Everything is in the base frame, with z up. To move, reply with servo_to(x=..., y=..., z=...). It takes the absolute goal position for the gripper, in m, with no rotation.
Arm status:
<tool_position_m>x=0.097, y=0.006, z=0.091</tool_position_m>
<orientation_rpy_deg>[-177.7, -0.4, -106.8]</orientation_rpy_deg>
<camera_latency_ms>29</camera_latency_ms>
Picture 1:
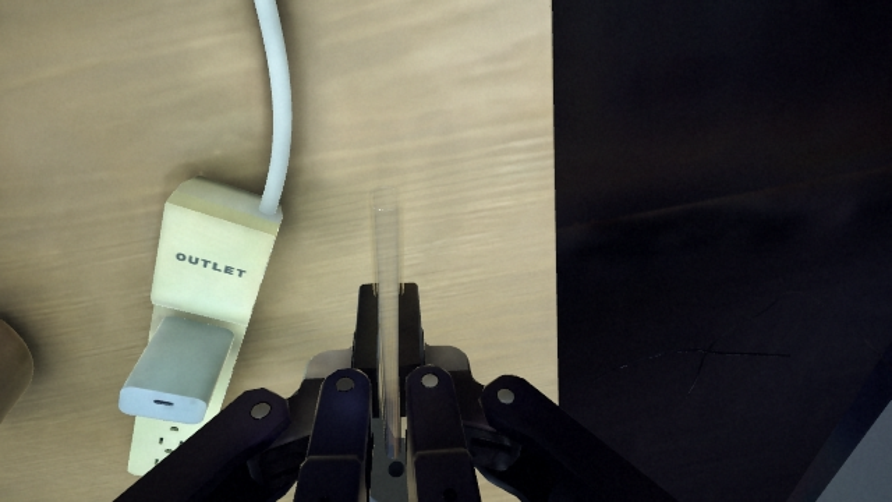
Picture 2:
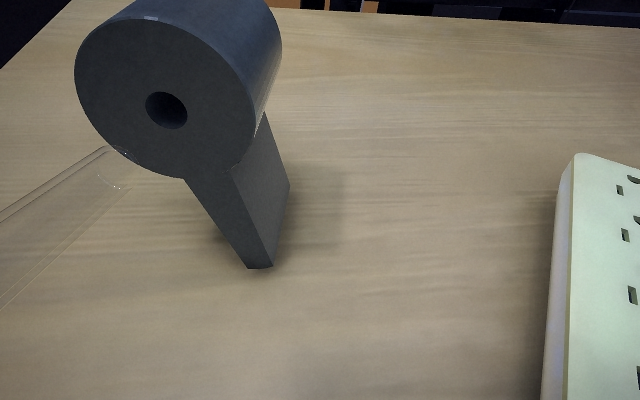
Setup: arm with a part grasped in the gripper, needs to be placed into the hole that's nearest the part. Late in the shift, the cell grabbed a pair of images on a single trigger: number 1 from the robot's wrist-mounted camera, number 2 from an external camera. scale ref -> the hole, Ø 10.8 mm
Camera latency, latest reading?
29 ms
